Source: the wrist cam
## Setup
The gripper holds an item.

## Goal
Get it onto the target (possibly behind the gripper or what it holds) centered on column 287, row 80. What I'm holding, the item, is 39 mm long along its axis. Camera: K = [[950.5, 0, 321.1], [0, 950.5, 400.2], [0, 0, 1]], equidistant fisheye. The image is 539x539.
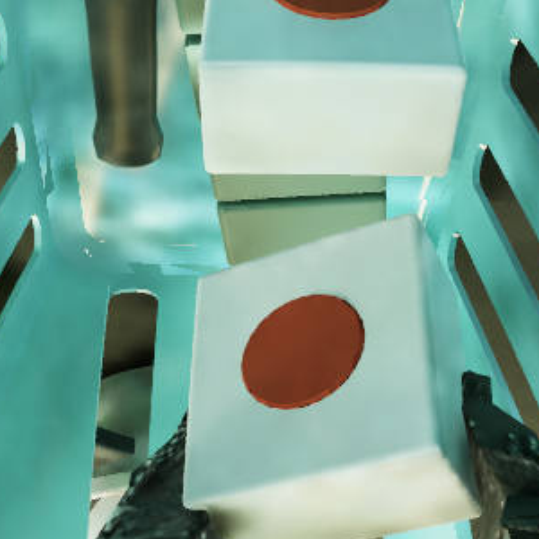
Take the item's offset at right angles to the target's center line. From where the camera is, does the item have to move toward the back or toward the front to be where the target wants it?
front

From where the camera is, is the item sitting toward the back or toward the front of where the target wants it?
back

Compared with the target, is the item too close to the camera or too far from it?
Too far

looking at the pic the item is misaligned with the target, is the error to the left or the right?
to the right

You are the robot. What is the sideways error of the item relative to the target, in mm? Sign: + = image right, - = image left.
+6.1 mm

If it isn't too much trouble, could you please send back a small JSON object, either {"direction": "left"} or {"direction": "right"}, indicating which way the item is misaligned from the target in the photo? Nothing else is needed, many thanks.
{"direction": "right"}

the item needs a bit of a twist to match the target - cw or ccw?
cw

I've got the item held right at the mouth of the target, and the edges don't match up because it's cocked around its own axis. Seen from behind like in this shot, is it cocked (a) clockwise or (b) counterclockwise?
b

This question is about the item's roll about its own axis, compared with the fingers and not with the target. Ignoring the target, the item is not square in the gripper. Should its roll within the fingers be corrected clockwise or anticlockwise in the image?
Clockwise

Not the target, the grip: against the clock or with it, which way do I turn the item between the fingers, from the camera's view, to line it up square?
with

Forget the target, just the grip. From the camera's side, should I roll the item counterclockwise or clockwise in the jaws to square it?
clockwise
